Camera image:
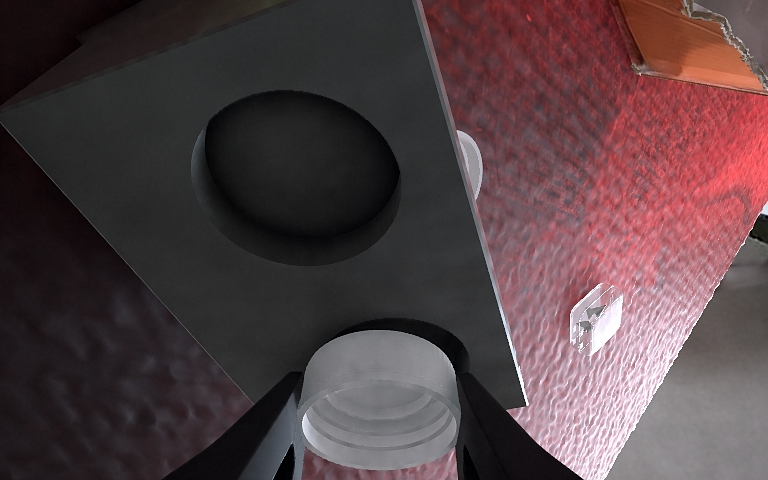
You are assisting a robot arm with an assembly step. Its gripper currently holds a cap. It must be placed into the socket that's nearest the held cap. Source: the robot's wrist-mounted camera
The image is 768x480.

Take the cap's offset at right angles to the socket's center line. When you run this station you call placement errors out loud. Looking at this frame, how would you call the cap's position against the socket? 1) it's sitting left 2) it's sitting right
1
